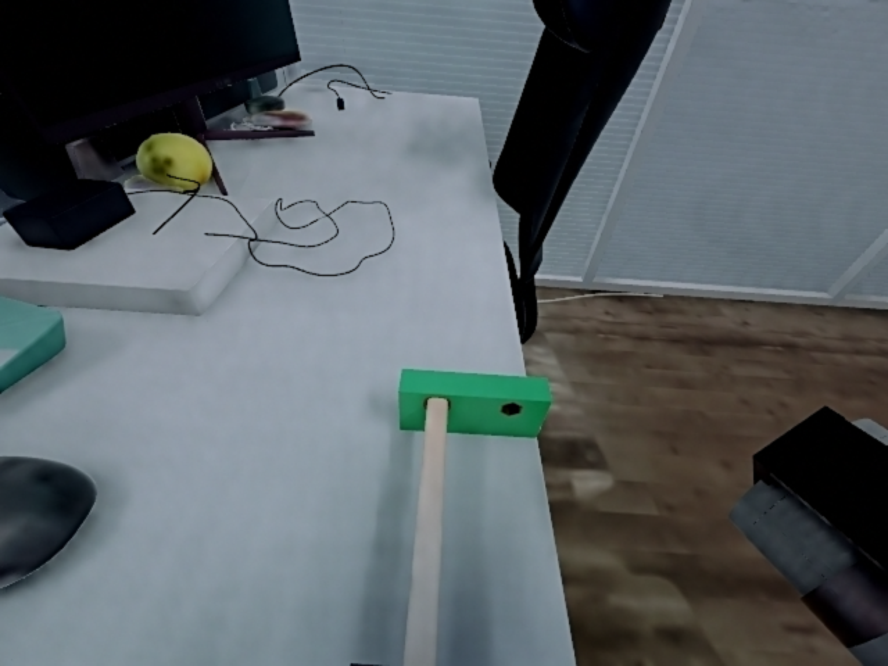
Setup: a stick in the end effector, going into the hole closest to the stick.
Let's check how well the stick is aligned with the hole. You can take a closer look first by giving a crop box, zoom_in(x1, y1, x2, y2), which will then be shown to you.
zoom_in(370, 370, 510, 510)
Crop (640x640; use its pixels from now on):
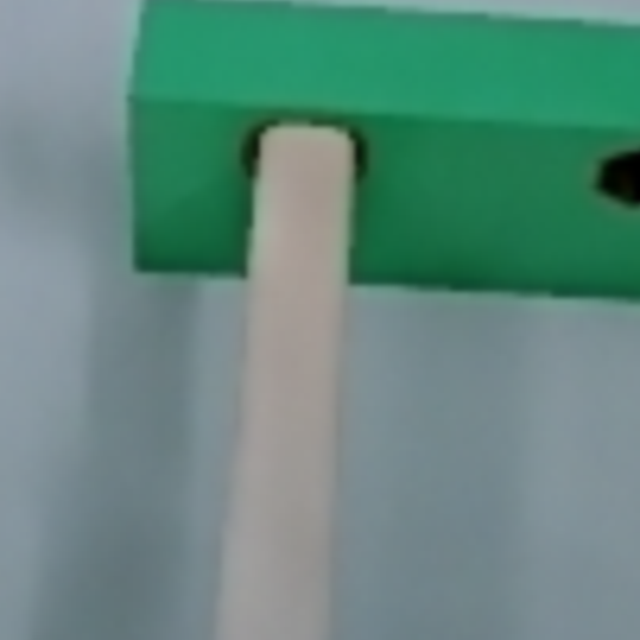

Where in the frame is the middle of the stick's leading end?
x=306, y=150

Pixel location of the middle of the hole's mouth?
x=304, y=156

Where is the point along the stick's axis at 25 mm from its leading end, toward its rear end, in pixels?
x=295, y=307

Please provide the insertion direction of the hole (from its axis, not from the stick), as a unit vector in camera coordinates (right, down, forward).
[0.03, -0.68, 0.74]

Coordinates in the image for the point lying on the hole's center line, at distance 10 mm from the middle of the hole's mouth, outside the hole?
x=301, y=215

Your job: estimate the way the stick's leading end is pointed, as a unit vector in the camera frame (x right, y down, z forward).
[0.04, -0.68, 0.73]

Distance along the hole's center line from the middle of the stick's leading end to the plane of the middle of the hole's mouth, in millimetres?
0.8 mm

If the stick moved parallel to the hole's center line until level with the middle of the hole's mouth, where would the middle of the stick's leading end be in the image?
x=306, y=145
